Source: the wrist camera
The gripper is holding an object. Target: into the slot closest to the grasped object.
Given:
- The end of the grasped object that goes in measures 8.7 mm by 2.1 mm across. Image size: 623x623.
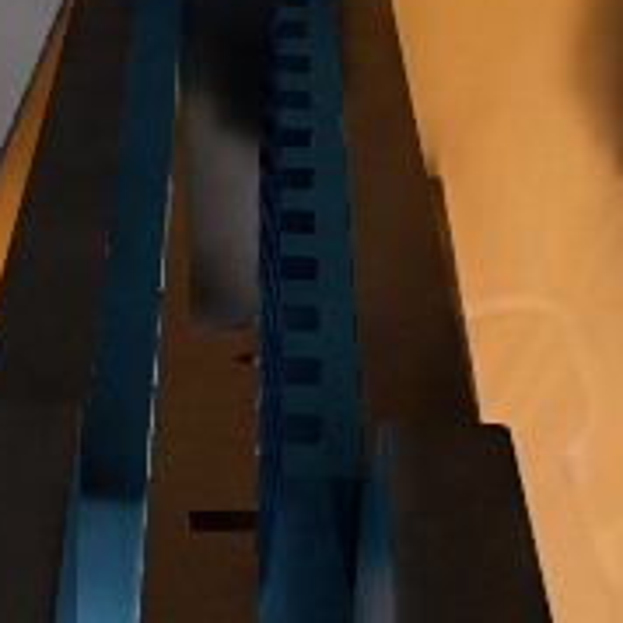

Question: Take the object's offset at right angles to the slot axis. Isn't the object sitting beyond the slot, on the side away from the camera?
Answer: No

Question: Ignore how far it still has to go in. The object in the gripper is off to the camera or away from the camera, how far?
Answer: To the camera, 2.9 mm.

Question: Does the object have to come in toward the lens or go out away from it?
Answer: out

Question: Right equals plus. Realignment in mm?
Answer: 0.8 mm

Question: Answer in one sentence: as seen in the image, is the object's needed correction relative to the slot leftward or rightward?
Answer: Its needed correction is rightward.

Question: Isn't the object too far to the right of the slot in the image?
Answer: No

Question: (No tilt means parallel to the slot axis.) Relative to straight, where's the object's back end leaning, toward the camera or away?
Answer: It's leaning toward the camera.

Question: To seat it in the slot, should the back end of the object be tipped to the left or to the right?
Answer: left

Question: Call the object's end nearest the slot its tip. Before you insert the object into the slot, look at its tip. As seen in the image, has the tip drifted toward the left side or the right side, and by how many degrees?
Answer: The left side, 4.2 degrees
